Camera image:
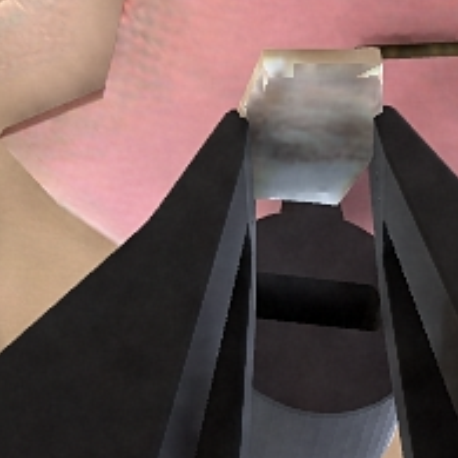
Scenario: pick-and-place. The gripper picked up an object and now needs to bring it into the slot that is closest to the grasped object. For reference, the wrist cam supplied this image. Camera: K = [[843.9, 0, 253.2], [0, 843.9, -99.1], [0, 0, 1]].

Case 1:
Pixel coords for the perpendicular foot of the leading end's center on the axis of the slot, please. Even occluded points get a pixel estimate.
(346, 159)

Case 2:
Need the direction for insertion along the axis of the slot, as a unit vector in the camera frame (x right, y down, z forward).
[-0.11, 0.86, 0.49]

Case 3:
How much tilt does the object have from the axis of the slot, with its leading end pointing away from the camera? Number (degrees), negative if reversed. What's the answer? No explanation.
4

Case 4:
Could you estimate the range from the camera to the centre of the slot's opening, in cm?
15.6 cm

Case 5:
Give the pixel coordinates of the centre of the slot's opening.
(313, 300)

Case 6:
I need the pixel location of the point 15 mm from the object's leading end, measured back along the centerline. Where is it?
(311, 118)

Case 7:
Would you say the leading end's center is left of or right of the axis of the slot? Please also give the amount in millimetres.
6 mm left

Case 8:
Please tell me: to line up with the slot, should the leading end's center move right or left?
Right

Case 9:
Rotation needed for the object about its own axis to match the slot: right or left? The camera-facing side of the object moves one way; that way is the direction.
Left

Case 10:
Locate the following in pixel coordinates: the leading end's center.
(293, 191)

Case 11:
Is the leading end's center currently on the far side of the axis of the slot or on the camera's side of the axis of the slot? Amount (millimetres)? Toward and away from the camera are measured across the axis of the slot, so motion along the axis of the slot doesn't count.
9 mm to the camera's side

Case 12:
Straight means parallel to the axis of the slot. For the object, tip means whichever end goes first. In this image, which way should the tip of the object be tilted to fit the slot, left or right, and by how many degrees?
Right, 2 degrees

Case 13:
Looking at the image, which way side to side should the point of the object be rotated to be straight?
Right

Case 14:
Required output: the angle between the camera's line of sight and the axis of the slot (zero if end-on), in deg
36

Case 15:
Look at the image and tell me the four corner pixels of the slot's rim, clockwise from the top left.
(246, 270), (380, 285), (385, 333), (243, 316)

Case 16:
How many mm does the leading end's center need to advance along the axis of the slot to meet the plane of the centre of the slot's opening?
33 mm

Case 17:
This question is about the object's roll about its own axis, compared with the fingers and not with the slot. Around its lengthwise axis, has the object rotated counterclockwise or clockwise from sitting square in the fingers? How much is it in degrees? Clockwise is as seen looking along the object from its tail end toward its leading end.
1 degree counterclockwise
